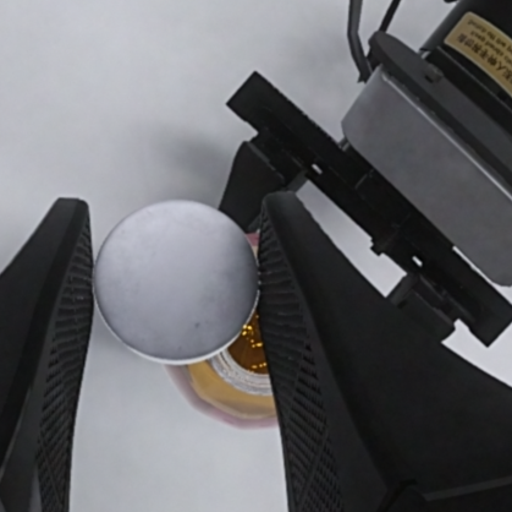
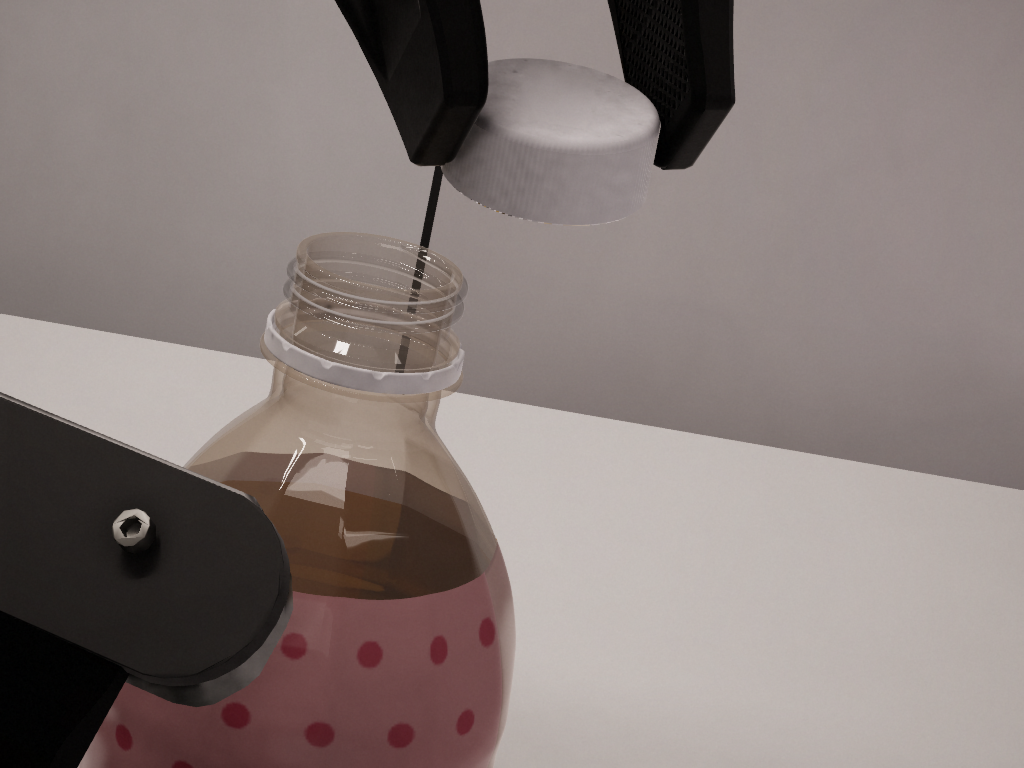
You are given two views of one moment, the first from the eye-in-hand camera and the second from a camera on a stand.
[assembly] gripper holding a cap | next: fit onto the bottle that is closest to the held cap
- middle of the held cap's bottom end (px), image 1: [177, 288]
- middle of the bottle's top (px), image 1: [267, 337]
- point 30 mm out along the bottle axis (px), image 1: [274, 340]
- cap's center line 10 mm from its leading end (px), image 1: [176, 279]
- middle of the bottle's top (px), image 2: [381, 260]
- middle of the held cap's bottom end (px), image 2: [543, 179]
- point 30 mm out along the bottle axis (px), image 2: [419, 65]
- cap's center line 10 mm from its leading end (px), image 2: [554, 116]
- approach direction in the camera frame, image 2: [-0.19, 0.92, 0.35]
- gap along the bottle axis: 18.0 mm
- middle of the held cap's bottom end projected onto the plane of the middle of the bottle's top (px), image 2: [519, 295]
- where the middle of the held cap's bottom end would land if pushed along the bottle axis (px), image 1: [184, 293]

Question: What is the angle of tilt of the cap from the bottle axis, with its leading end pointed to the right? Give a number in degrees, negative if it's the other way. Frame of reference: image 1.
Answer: -4

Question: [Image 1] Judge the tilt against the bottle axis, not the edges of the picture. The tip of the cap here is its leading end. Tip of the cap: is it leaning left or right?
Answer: Left.

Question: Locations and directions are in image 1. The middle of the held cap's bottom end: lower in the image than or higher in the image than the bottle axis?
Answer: higher

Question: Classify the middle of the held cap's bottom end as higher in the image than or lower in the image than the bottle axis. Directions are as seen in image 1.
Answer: higher

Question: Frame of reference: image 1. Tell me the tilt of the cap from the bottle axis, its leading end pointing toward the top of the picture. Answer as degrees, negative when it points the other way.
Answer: -7

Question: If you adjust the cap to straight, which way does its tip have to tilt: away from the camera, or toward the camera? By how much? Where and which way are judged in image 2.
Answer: Toward the camera, 8 degrees

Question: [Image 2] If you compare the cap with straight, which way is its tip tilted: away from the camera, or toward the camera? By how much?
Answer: Away from the camera, 8 degrees

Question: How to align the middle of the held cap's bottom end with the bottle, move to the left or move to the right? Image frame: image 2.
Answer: left

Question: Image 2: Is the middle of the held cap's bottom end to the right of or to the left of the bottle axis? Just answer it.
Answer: right
